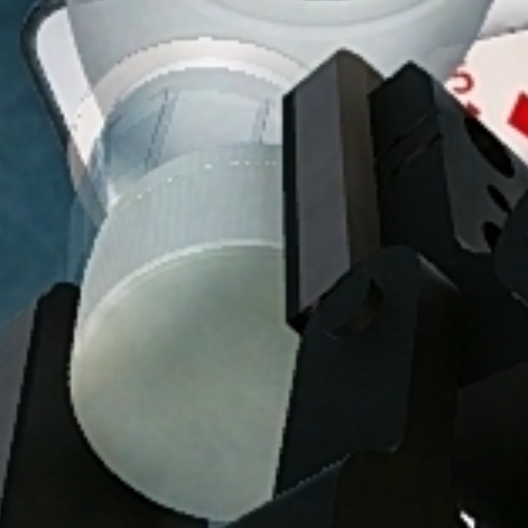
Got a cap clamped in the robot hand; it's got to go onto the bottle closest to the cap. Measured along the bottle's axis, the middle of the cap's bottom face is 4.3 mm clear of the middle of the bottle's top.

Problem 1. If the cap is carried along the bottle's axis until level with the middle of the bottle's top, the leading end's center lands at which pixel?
[260, 251]

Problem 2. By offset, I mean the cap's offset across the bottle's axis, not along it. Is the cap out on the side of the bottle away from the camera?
No

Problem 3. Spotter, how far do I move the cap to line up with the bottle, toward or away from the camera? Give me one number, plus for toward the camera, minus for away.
-4.0 mm

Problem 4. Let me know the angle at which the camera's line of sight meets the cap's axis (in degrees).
36

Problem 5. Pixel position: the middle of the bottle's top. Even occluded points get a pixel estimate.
[192, 270]

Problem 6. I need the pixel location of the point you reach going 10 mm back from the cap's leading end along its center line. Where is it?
[252, 345]

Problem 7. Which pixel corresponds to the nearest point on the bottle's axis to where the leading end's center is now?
[185, 298]

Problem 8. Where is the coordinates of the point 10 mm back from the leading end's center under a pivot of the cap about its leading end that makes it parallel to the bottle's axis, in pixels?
[240, 348]

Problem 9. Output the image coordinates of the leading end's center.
[254, 279]

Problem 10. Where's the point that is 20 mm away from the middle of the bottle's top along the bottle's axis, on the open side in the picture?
[157, 408]

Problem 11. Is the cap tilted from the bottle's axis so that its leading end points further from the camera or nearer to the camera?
further

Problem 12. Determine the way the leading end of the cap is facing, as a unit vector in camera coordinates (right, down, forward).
[-0.01, -0.51, 0.86]

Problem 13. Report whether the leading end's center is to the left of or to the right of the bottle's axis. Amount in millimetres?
5.9 mm right

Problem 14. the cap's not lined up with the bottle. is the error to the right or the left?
to the right

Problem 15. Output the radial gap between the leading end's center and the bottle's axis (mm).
7.1
